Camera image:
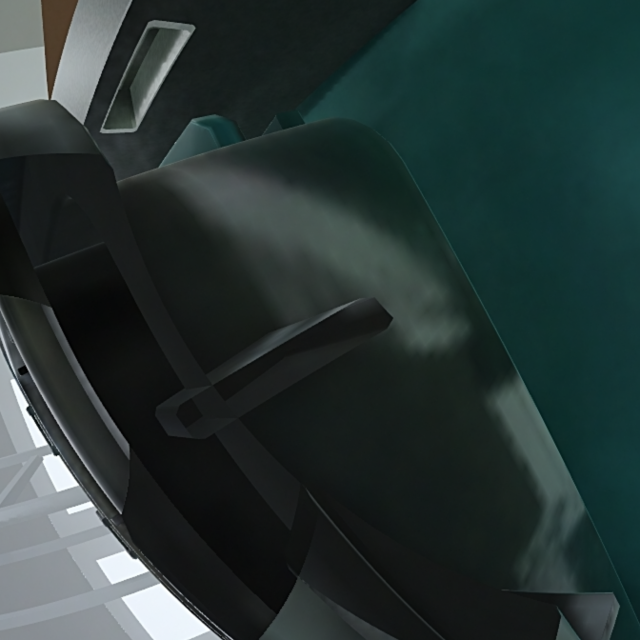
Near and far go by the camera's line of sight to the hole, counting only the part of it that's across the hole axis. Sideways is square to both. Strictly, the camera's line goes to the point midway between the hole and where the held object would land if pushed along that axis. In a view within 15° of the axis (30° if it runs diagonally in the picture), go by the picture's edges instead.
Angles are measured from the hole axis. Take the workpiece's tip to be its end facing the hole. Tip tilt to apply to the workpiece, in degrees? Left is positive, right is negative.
-10°
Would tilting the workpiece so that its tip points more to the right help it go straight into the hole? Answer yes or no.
yes
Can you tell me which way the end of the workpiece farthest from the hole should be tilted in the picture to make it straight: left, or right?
Left
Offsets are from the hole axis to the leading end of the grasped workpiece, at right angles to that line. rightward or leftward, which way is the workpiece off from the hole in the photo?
rightward
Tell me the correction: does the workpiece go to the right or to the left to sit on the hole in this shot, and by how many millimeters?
To the left, 5 millimeters
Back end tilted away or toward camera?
away
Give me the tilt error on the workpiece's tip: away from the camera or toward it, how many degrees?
Toward the camera, 6°
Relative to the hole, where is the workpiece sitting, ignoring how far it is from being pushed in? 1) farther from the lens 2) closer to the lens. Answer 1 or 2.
1
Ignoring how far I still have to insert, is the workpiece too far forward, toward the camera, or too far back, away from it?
It's too far back.
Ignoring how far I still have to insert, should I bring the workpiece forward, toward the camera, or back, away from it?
I should bring it forward.
